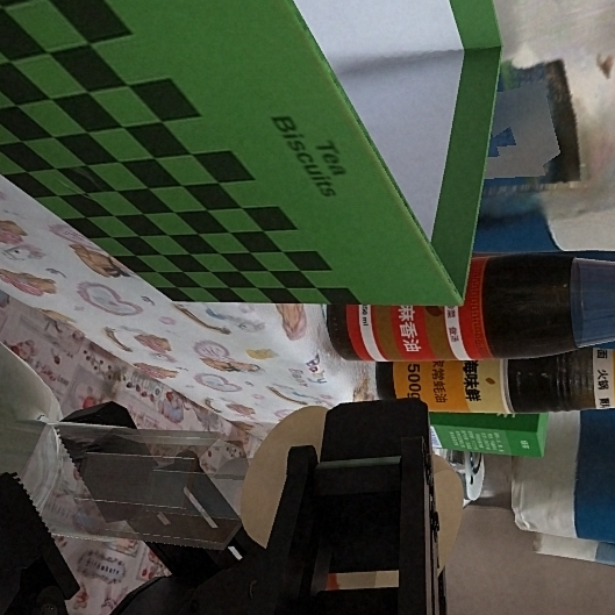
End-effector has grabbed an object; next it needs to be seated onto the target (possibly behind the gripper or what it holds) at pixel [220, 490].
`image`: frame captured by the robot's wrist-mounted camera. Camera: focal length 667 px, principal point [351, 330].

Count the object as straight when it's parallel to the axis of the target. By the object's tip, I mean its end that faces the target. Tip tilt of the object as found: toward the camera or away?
As found, the tip is tilted 9° away from the camera.

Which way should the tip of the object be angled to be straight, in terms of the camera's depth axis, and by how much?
Toward the camera, 9°

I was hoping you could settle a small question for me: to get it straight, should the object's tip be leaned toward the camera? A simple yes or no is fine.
Yes

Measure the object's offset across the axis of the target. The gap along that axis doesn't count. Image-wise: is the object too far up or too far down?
Too far up

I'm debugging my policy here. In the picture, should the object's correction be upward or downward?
Downward

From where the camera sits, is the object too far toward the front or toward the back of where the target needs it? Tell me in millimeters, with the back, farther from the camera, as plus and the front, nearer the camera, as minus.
+4 mm

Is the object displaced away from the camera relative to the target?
Yes

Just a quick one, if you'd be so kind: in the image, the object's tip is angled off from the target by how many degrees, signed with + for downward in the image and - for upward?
-20°
